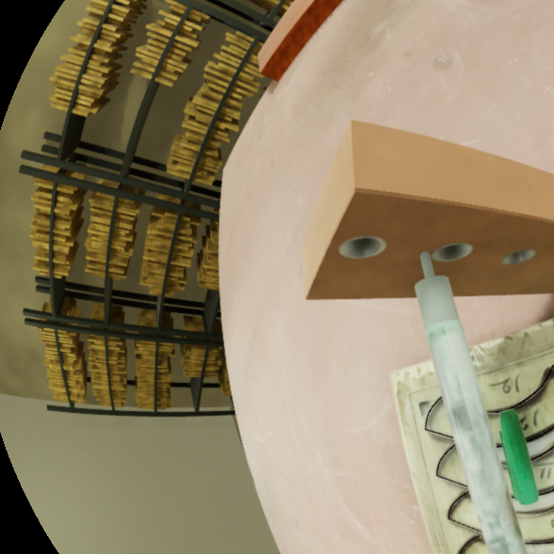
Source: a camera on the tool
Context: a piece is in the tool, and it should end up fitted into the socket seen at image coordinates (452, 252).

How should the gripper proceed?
Swing the piece's back end 2 degrees left, pivoting on its leading end. Shift the piece 6.2 mm right and 8.0 mm away from the camera. Then push it straight in.
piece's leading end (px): (423, 252)
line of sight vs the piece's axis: 66 degrees
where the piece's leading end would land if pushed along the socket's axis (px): (422, 244)
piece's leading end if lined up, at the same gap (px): (453, 259)
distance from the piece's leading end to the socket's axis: 10.1 mm
